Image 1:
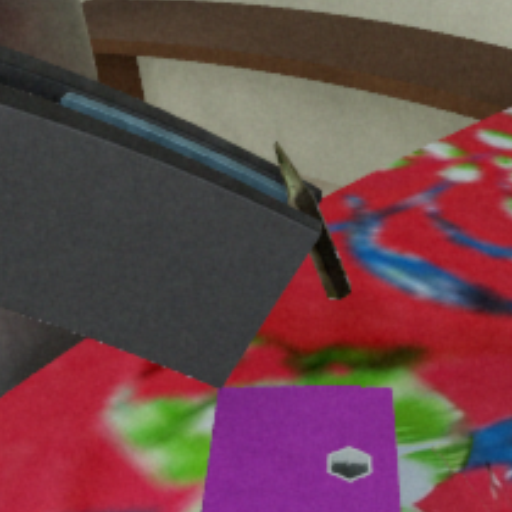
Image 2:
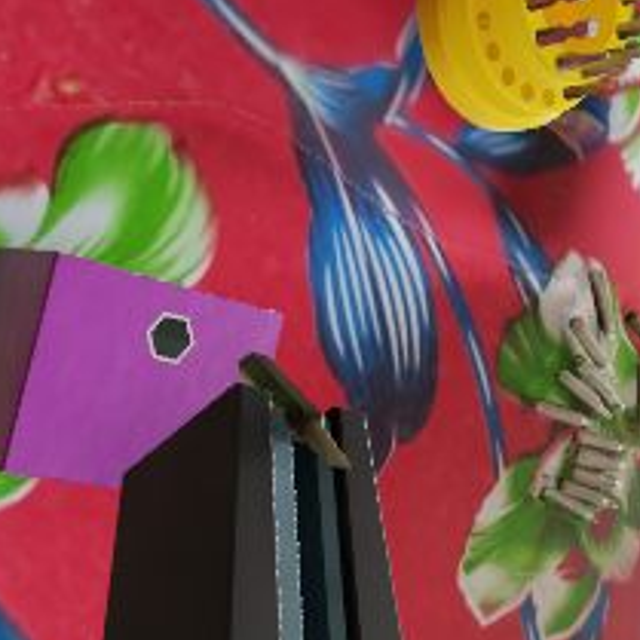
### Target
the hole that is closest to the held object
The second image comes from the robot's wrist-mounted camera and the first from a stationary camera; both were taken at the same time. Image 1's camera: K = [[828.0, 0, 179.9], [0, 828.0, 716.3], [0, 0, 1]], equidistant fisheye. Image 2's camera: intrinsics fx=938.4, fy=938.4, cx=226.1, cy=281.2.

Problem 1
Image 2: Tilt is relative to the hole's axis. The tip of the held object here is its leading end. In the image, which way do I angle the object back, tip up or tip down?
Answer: Tip down
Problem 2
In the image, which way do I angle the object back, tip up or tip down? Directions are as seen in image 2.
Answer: Tip down
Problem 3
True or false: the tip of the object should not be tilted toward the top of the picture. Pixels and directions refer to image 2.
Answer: True
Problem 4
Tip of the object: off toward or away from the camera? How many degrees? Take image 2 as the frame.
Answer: Away, 6°
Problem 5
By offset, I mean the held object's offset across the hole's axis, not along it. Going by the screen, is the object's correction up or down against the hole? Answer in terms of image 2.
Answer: The correction is up on the screen.
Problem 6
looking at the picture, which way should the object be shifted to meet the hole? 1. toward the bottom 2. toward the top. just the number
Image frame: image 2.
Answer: 2
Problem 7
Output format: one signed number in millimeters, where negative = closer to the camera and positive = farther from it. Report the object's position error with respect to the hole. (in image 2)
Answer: -5
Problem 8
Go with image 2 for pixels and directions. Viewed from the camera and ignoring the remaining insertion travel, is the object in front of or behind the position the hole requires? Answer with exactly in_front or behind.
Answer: in_front
